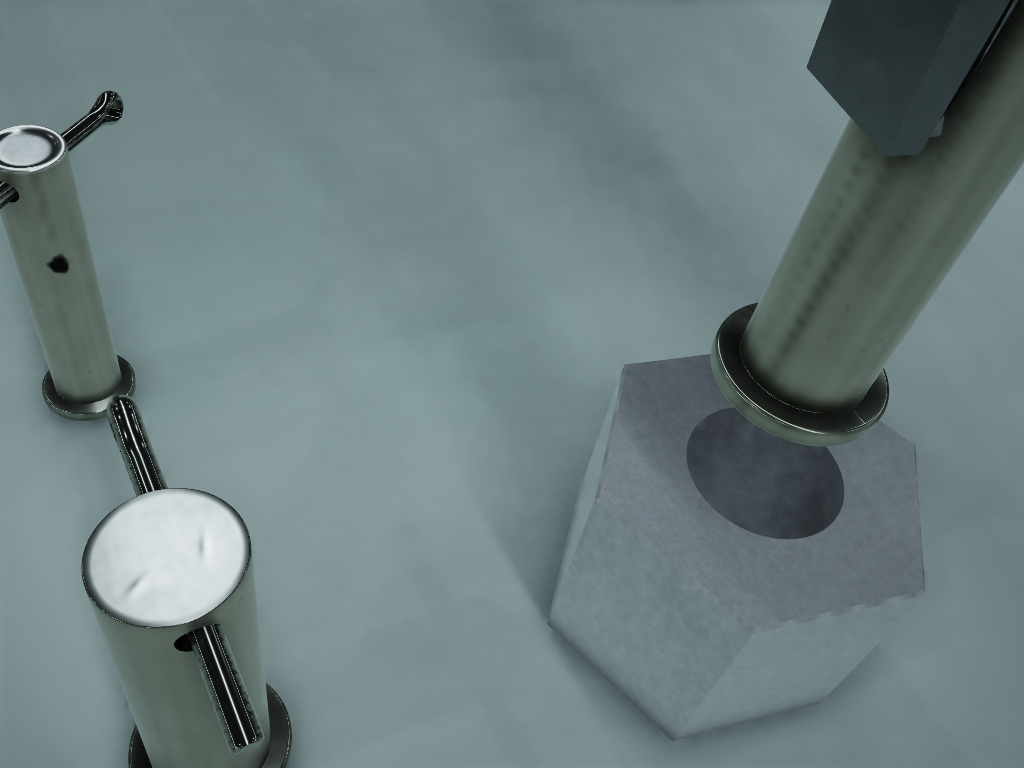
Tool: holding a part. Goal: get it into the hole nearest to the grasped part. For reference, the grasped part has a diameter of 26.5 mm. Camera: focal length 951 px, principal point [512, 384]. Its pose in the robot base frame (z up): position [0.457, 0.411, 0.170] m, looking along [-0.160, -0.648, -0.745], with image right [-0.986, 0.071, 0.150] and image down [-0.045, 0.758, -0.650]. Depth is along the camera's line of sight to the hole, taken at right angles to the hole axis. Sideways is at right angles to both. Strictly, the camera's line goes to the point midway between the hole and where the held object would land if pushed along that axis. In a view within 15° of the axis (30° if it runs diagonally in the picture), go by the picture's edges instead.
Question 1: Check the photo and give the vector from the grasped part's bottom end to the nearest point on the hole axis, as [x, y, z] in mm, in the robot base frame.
[-5.4, -1.9, 0.0]

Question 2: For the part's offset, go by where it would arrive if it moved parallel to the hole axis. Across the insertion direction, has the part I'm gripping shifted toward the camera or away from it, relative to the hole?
It has shifted toward the camera.

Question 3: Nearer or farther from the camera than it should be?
nearer

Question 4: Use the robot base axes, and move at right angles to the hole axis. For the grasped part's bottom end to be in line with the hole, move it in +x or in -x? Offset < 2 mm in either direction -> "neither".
-x

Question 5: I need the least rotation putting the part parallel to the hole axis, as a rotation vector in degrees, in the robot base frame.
[0, 0, 0]

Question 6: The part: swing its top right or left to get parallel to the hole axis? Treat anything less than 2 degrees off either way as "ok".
ok

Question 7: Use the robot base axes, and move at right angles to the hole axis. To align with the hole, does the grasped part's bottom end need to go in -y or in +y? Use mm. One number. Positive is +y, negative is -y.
-2

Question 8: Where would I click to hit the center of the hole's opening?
[765, 469]

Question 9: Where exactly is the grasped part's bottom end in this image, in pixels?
[795, 377]

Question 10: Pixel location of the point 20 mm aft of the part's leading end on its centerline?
[851, 280]

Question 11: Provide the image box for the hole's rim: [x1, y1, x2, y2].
[686, 406, 844, 539]

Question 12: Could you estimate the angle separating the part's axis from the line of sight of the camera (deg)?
48.1

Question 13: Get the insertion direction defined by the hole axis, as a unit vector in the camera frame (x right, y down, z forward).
[-0.15, 0.65, 0.74]

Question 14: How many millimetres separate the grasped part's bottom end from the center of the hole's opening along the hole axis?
26 mm

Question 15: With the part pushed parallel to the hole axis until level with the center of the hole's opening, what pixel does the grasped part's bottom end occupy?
[738, 477]

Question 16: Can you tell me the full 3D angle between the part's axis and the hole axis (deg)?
0.6
